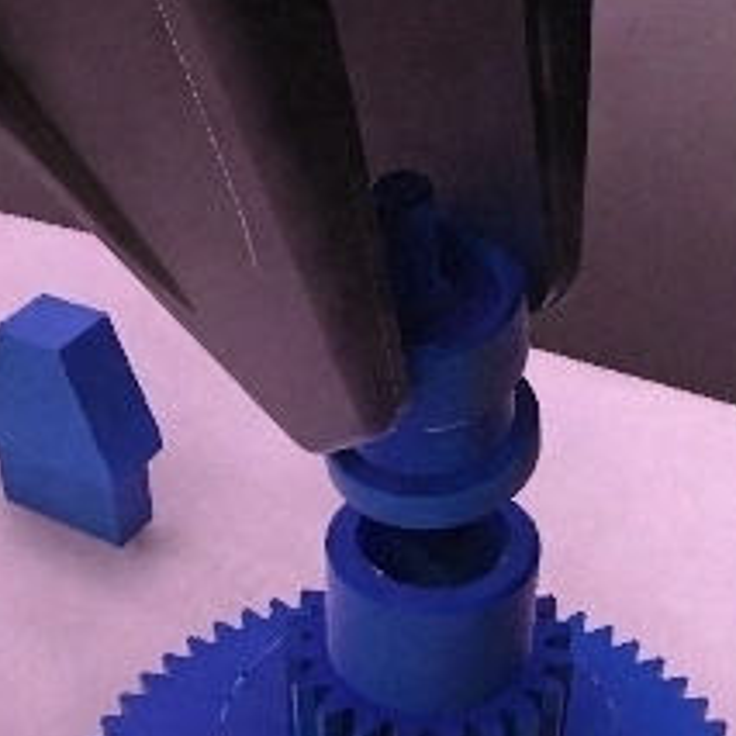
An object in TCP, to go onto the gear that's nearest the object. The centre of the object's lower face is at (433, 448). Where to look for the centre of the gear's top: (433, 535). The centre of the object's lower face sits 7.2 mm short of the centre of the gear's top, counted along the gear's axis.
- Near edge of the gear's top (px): (430, 610)
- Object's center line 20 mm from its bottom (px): (403, 215)
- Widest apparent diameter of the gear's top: 217 px
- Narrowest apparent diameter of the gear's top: 140 px
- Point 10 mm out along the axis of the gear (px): (438, 418)
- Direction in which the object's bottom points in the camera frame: [0.07, 0.61, 0.79]
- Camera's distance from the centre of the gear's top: 9.6 cm
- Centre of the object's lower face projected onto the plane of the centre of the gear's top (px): (430, 531)
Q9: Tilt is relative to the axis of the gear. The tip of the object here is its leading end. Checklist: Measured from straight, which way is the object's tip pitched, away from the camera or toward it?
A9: The tip is pitched 12° away from the camera.
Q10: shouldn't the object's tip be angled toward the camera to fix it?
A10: yes
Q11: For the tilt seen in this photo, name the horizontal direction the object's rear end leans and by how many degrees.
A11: Left, 6°
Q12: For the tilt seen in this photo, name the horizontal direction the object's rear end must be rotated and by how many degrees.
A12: Right, 6°
